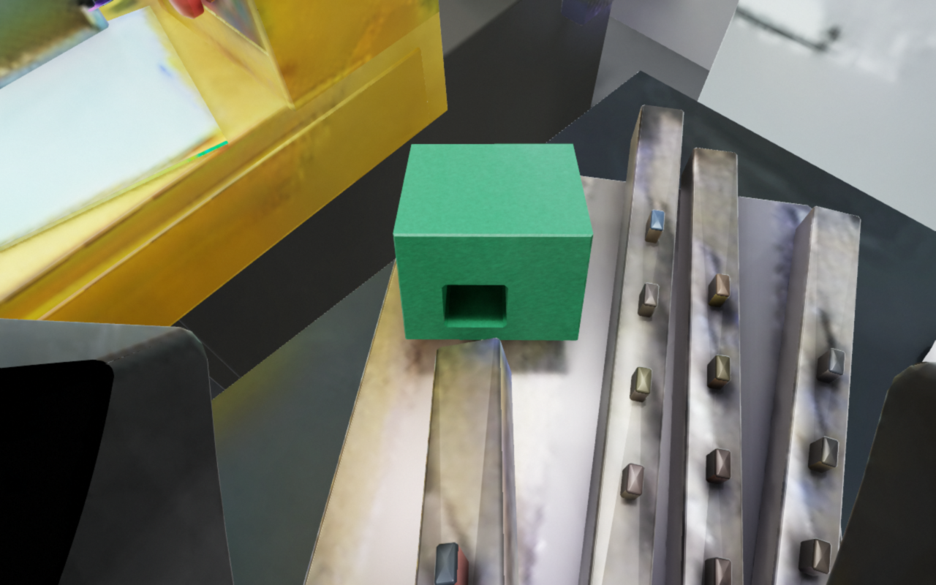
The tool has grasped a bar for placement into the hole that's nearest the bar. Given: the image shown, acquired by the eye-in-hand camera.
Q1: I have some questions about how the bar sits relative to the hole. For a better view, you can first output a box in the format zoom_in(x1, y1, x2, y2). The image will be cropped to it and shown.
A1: zoom_in(280, 160, 700, 580)
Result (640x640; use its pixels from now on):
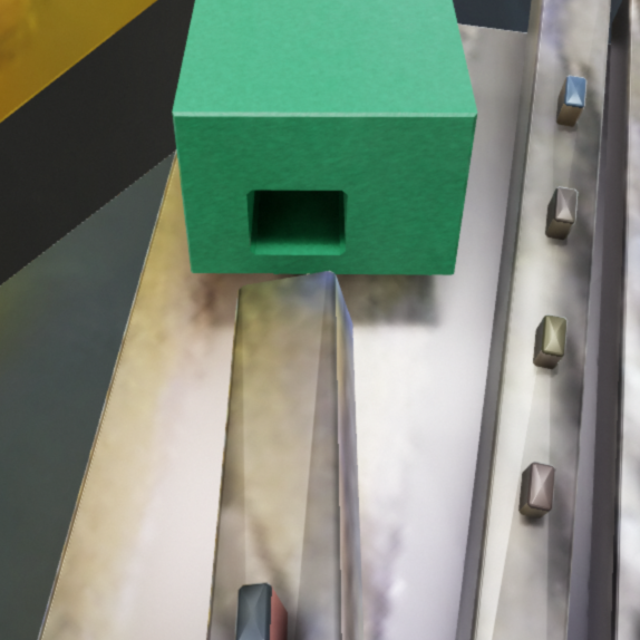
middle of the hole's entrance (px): (297, 223)
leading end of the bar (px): (296, 303)
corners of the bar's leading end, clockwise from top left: (236, 282), (334, 265), (353, 323), (261, 338)
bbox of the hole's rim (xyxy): [246, 189, 347, 255]
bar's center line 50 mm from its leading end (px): (289, 565)
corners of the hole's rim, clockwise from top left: (246, 189), (347, 190), (345, 255), (250, 254)
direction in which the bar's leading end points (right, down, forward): [0.03, -0.67, 0.75]
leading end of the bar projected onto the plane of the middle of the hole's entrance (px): (297, 239)
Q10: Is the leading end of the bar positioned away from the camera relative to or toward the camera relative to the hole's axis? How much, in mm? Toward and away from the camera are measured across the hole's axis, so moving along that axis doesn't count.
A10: away, 4 mm
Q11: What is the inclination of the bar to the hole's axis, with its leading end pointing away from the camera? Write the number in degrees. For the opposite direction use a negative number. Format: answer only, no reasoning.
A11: -1
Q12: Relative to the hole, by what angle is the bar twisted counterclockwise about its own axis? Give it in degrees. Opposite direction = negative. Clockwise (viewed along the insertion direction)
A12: +15
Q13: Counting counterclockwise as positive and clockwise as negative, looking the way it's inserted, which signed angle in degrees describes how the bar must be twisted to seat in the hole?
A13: -15°
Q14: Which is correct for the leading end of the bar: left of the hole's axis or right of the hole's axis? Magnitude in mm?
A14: 0 mm
